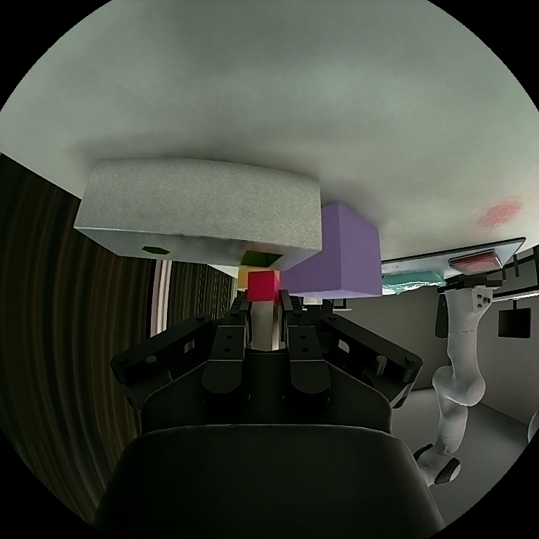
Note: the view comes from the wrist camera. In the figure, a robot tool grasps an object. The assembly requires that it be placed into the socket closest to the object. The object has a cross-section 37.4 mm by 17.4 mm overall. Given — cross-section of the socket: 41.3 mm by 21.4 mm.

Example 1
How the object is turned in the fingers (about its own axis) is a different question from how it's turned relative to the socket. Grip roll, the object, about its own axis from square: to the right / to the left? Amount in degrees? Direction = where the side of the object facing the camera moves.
Left, 10°
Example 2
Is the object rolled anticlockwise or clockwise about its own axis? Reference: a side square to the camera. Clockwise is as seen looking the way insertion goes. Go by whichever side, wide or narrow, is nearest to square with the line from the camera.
Anticlockwise
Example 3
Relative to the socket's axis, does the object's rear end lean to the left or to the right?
Right
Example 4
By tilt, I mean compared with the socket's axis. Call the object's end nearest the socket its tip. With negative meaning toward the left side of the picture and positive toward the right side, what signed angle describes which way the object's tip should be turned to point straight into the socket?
+3°
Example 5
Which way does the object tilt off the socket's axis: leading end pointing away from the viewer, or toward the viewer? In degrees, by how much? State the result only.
Away, 9°
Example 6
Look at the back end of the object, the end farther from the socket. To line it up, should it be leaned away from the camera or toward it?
Away
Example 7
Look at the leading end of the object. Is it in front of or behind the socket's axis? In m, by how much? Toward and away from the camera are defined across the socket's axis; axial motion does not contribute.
Can't tell exactly from this view: probably between 0.0000 m and 0.0130 m behind. I'd look again from closer, or from another side.
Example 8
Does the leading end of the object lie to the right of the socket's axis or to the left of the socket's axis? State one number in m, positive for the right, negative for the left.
0.0056
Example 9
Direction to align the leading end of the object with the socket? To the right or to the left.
Left
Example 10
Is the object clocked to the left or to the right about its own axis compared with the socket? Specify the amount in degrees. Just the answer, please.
Left, 23°
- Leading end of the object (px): (265, 279)
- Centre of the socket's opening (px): (258, 260)
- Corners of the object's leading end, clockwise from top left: (247, 271), (274, 270), (280, 285), (259, 286)
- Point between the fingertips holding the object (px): (266, 305)
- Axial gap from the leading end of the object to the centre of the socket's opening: 0.0110 m
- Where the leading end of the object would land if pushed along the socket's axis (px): (266, 264)
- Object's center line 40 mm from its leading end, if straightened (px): (262, 334)
